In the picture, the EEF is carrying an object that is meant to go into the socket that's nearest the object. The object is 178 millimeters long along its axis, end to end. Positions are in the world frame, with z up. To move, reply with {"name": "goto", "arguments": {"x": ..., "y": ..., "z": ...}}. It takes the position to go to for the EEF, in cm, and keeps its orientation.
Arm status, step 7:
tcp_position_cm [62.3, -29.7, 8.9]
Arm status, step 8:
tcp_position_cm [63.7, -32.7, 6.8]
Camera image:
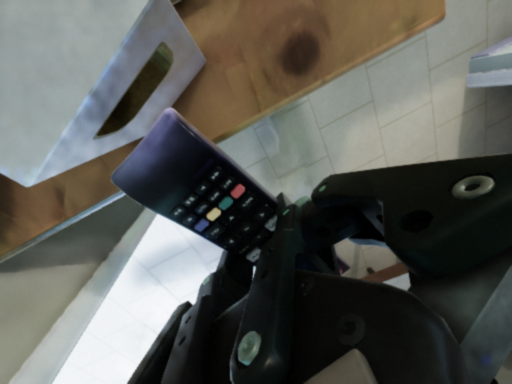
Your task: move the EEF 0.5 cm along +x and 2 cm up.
{"name": "goto", "arguments": {"x": 64.2, "y": -32.7, "z": 8.8}}

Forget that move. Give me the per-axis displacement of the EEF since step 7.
[1.4, -3.0, -2.1]
